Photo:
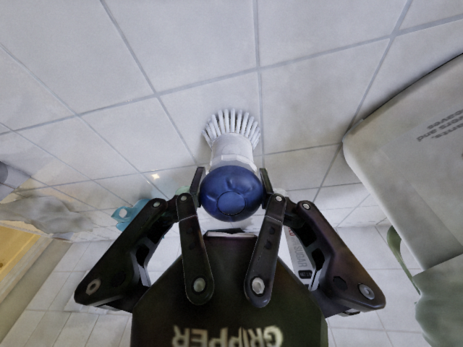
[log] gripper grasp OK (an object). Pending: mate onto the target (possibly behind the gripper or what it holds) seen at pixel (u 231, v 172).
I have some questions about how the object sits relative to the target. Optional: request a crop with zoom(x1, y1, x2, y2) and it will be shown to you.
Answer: zoom(200, 120, 320, 240)
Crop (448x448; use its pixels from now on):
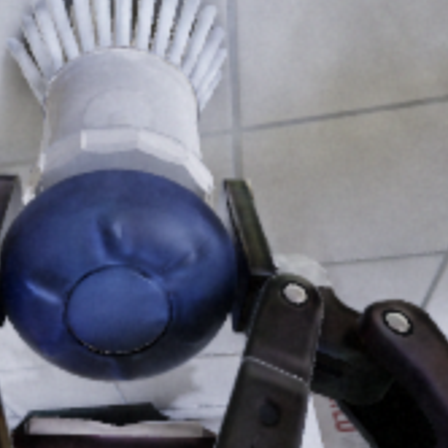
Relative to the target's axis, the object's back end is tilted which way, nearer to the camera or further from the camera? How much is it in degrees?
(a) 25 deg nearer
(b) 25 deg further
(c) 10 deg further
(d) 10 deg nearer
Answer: a
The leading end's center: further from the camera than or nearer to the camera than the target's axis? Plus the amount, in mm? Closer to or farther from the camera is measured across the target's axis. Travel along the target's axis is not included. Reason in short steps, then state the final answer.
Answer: Leading end at (117, 278), target at (119, 194)
Gap along the axis ≈ 28.0 mm
Pushed straight on, it lands at (118, 194)
Its miss has a component of 0.7 px further from the camera
Scale that way ≈ 2.33 px/mm
Offset = 0.7 / 2.33 = 0.3 mm
=> 0.3 mm further
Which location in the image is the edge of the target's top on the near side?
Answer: (120, 124)
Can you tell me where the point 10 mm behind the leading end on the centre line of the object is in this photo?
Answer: (117, 302)
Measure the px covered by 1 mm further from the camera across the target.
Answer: 2.3
